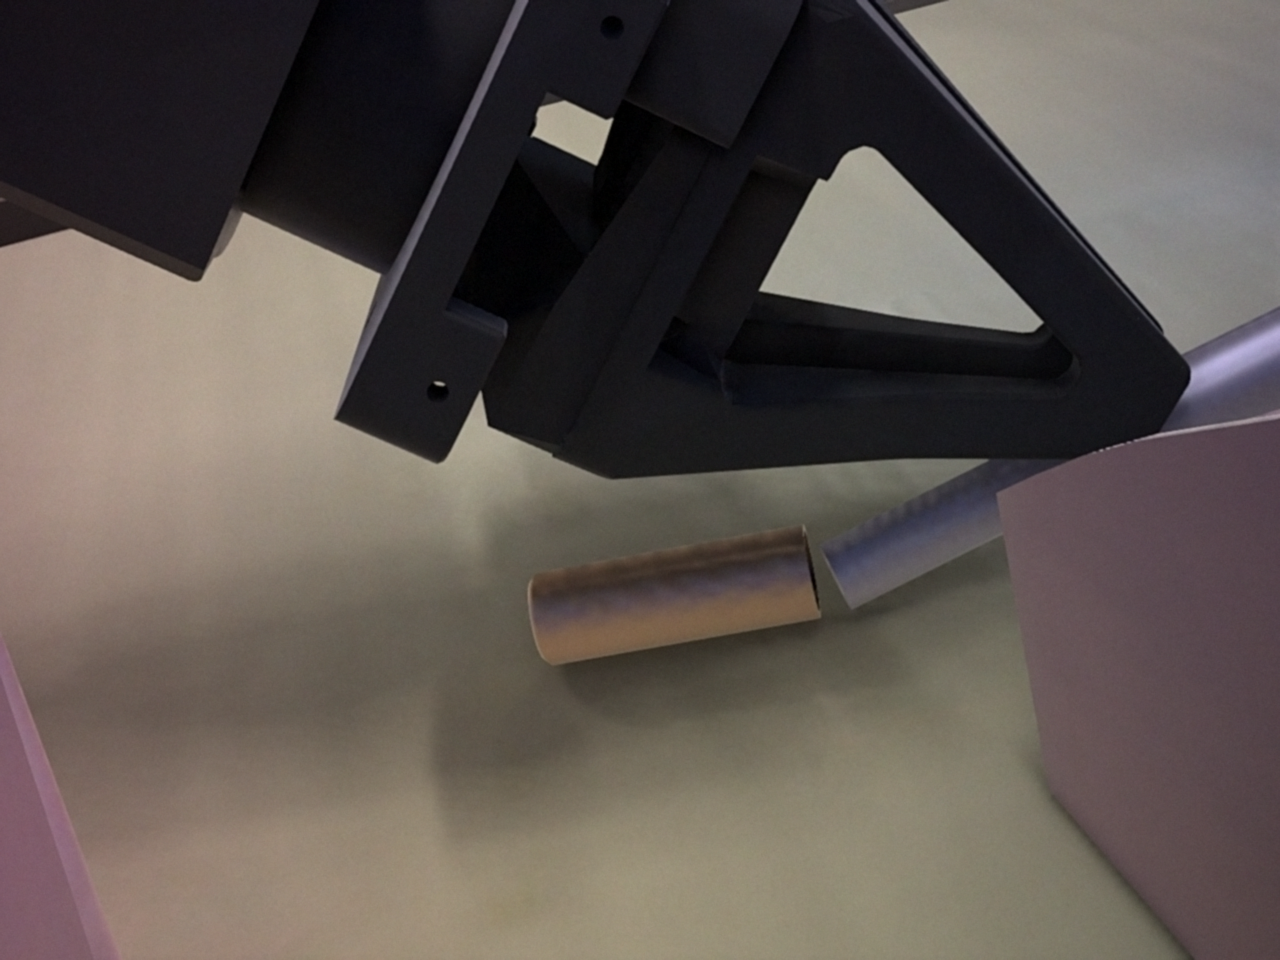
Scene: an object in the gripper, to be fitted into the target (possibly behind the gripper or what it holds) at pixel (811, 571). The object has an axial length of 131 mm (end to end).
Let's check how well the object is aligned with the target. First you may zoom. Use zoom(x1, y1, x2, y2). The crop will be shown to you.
zoom(740, 440, 1030, 730)
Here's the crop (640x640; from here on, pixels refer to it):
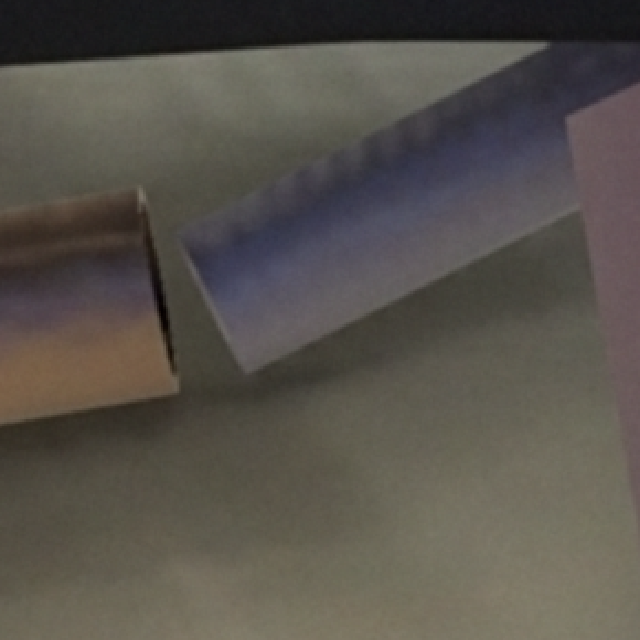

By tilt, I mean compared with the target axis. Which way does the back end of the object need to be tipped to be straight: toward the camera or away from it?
The back end needs to be tipped toward the camera.

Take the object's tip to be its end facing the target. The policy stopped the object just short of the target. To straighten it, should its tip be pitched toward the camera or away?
Its tip should be pitched away from the camera.

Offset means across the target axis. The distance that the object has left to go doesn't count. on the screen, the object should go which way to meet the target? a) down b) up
b

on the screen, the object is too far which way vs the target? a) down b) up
a

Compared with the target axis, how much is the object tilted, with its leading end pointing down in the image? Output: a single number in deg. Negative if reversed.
16

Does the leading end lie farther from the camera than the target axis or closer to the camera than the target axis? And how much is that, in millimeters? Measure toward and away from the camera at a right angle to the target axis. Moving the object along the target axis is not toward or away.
Hard to tell from this view: probably between 2 mm closer and 8 mm farther. A closer look or another angle would help.

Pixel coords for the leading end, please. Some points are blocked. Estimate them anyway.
(209, 303)

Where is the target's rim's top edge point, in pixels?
(142, 198)

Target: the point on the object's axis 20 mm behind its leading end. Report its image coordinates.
(496, 161)

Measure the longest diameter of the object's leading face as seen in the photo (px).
159 px

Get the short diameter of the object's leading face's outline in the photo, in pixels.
6 px

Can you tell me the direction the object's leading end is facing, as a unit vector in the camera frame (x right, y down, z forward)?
[-0.90, 0.44, 0.02]

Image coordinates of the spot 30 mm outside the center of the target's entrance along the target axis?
(636, 203)

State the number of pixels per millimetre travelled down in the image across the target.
16.0

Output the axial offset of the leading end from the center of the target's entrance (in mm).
3 mm

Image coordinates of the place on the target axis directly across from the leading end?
(204, 280)

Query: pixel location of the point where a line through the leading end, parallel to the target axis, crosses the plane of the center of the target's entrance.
(163, 311)

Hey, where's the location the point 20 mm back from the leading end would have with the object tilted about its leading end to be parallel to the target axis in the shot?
(527, 246)
